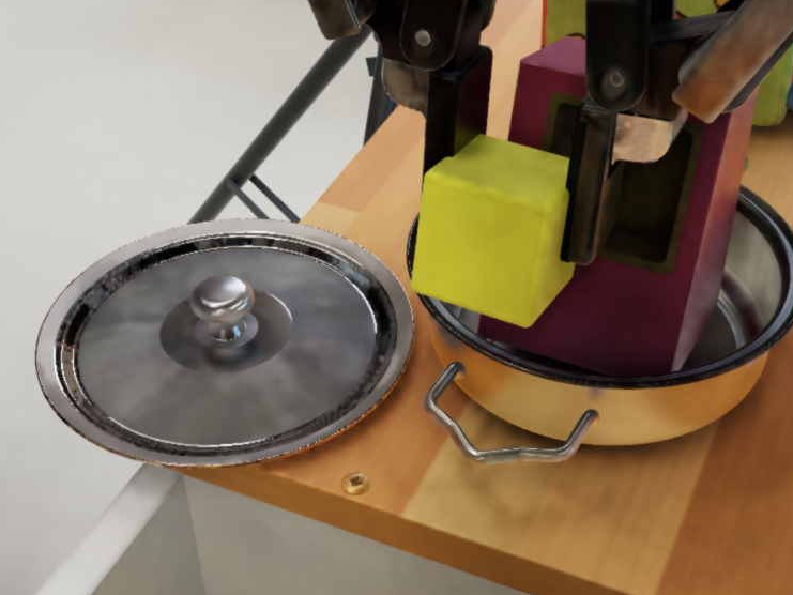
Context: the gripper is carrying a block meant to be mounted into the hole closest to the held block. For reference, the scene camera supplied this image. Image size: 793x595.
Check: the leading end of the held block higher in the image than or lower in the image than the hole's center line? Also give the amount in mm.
lower, 4.9 mm
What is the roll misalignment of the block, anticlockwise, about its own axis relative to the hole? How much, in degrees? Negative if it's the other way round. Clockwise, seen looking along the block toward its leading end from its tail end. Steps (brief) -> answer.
Across its leading end, its midline runs from (467, 188) to (584, 222)
Matched to the hole, that would run from (467, 190) to (585, 221)
So it's rolled about 1° clockwise
=> -1
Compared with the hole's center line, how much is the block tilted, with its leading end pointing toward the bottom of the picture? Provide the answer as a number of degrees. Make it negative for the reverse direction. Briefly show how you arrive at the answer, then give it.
Leading end at (525, 205)
20 mm back along its center line: (492, 236)
If it were straight, that would be at (495, 230)
The difference has a component of 7.2 px toward the bottom of the picture
At about 4.35 px/mm, that's 7.2 / 4.35 = 1.7 mm
Its tail end leans asin(1.7 / 20) = 5° that way, so its leading end points toward the top of the picture
=> -5
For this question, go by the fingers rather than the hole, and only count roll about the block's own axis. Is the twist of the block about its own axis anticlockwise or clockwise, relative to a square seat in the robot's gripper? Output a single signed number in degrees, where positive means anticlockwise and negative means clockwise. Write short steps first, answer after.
Across its leading end, its midline runs from (467, 188) to (584, 222)
Square in the fingers, that would run from (467, 189) to (584, 221)
So it's rolled about 1° clockwise
=> -1
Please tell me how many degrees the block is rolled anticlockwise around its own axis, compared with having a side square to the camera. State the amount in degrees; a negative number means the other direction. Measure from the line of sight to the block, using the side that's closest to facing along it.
33
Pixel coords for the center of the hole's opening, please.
(611, 183)
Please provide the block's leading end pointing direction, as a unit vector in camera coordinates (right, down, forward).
[0.44, -0.42, 0.80]
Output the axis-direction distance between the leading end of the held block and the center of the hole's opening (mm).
9.1 mm
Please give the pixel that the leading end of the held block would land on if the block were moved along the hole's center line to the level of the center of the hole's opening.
(538, 195)
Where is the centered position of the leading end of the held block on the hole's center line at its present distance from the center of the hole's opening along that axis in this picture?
(600, 194)
